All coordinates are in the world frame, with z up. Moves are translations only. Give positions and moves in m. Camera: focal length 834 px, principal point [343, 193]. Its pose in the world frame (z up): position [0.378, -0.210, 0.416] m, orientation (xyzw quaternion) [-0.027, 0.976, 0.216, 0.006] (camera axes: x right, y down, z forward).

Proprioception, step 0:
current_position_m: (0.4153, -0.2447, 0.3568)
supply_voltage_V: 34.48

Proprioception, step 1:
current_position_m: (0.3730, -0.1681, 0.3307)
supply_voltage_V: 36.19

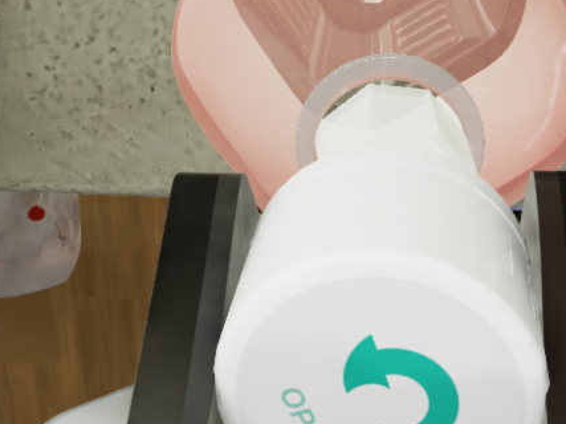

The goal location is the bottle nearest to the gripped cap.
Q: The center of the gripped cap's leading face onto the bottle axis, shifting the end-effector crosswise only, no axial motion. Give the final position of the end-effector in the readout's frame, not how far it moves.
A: (0.3708, -0.1615, 0.3307)
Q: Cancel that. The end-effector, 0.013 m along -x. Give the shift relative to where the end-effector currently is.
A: (-0.0130, 0.0000, 0.0000)
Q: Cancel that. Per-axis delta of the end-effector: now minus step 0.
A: (-0.0423, 0.0766, -0.0261)
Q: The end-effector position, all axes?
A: (0.3730, -0.1681, 0.3307)
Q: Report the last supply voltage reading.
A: 36.19 V
